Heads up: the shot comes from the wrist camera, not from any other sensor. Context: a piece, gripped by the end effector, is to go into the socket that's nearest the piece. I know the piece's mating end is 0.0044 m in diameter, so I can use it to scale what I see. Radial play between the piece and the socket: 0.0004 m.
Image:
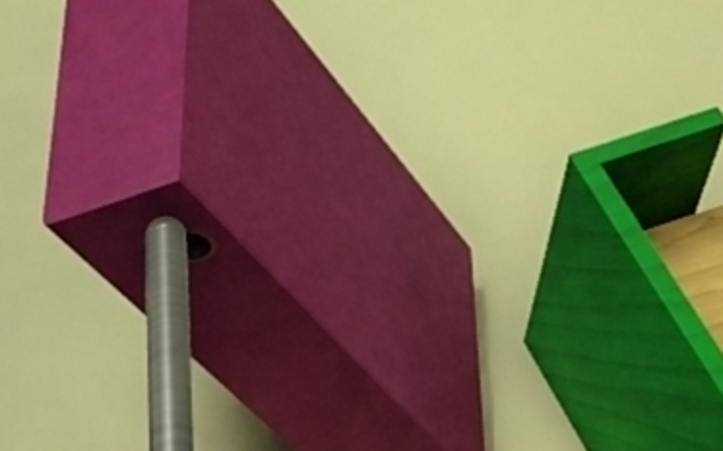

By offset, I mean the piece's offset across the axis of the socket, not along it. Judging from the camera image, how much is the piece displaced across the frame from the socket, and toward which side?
3 mm toward the left
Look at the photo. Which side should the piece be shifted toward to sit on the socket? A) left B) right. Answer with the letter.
B
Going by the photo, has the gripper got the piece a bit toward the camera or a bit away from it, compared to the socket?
A bit toward the camera, 7 mm.
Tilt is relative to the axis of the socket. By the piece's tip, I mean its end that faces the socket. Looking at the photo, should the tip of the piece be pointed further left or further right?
It should be pointed further right.
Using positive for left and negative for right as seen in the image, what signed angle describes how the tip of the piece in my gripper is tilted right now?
4°
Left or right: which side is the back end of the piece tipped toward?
Right
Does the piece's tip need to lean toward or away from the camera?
It needs to lean toward the camera.
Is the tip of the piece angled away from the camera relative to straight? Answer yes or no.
yes
